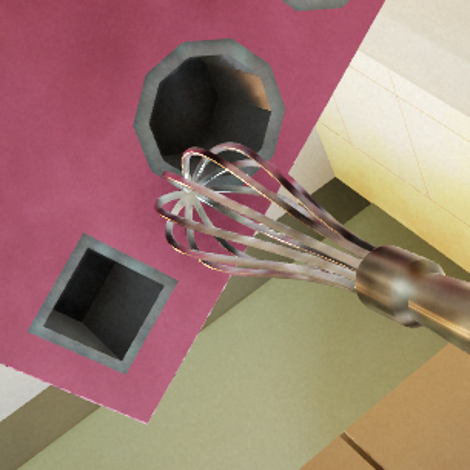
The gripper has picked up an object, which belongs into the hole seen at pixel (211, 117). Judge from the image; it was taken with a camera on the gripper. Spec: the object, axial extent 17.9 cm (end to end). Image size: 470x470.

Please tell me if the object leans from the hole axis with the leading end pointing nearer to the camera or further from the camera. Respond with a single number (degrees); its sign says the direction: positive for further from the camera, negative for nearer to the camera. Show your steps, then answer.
If it were straight, the object would be seen about 22° from end-on
It's seen about 27° from end-on
Its rear end leans 27 - 22 = 5° further from the camera, so its leading end points nearer to the camera
Final answer: -5
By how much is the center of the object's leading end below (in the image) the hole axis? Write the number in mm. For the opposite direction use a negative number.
+12.6
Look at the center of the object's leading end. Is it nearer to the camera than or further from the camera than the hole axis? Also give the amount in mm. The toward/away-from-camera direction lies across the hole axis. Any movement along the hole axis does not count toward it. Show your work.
Leading end at (190, 191), hole at (211, 117)
Gap along the axis ≈ 15.7 mm
Pushed straight in, it lands at (158, 175)
Its miss has a component of 29.0 px nearer to the camera
Scale that way ≈ 5.67 px/mm
Offset = 29.0 / 5.67 = 5.1 mm
Final answer: 5.1 mm nearer
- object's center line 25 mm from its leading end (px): (264, 224)
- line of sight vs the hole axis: 22°
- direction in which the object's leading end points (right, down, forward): [-0.61, -0.27, 0.75]
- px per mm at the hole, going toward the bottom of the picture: 5.8
